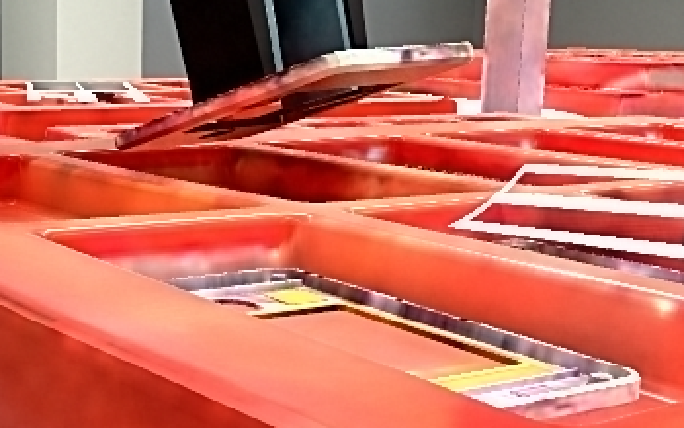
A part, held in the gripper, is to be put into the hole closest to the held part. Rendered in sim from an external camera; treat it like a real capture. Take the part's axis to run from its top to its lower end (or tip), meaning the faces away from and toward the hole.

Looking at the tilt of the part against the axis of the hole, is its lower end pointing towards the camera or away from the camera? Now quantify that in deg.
towards, 11°
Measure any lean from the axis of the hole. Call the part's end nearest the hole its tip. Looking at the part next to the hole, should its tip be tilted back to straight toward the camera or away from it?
Its tip should be tilted back away from the camera.
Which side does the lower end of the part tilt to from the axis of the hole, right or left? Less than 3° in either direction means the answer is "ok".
right
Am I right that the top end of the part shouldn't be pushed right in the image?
No
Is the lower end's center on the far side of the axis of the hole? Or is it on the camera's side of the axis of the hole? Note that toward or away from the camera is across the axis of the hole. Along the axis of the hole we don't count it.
camera's side
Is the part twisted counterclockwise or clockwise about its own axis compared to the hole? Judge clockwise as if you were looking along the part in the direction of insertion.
counterclockwise
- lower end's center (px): [284, 110]
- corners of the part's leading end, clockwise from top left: [110, 154], [335, 72], [483, 60], [246, 138]
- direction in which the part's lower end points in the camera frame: [0.19, 0.98, -0.06]
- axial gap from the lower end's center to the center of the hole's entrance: 18.5 mm
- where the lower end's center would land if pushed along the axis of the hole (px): [282, 180]
